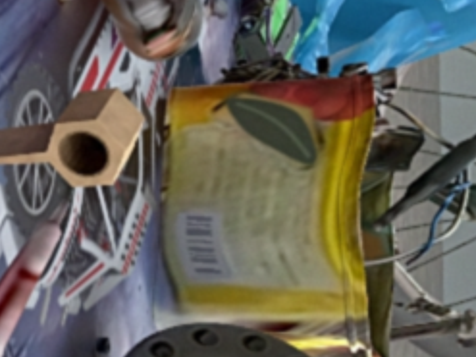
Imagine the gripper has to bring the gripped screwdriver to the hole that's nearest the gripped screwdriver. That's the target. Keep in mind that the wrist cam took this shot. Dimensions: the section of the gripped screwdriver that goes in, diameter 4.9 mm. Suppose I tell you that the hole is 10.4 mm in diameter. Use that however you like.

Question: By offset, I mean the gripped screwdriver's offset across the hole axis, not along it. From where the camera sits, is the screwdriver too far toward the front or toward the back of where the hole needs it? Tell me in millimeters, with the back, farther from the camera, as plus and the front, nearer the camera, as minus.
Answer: -2 mm

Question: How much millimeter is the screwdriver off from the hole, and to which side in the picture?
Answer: 2 mm to the right

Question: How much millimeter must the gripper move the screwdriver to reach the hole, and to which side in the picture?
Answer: 2 mm to the left
